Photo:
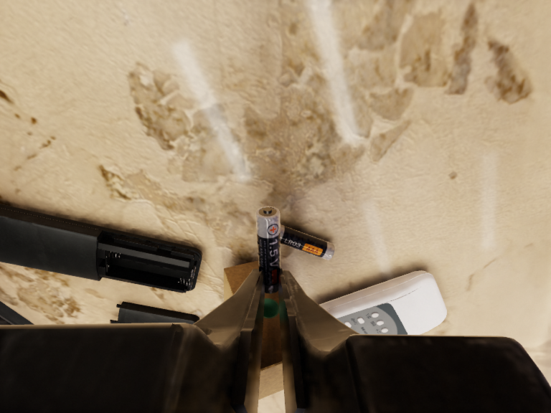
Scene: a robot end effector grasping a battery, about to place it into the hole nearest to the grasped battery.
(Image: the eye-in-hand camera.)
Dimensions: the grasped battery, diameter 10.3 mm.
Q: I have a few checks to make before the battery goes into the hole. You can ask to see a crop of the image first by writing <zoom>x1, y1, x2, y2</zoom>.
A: <zoom>200, 210, 330, 340</zoom>
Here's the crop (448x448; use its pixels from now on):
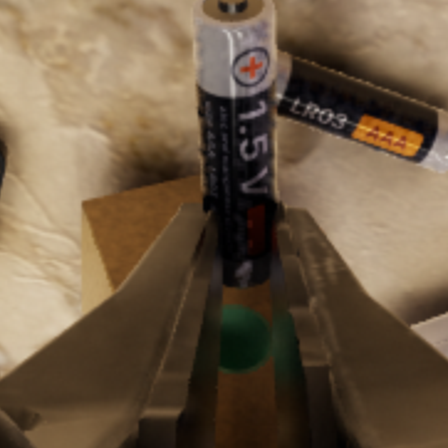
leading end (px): (242, 263)
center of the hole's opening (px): (234, 338)
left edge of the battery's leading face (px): (206, 261)
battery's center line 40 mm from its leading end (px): (233, 26)
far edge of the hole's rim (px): (238, 308)
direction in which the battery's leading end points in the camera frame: [0.02, 0.87, 0.50]
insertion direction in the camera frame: [-0.10, 0.82, 0.57]
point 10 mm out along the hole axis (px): (240, 296)
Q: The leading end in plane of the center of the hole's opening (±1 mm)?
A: no
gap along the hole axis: 16.6 mm
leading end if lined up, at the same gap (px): (244, 266)
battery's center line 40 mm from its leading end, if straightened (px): (270, 44)
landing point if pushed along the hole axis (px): (233, 335)
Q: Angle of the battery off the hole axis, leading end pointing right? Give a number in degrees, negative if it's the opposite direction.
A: 7
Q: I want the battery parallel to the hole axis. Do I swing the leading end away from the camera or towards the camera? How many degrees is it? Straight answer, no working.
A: away, 4°
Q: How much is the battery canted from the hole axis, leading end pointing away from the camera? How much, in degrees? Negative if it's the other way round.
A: -4
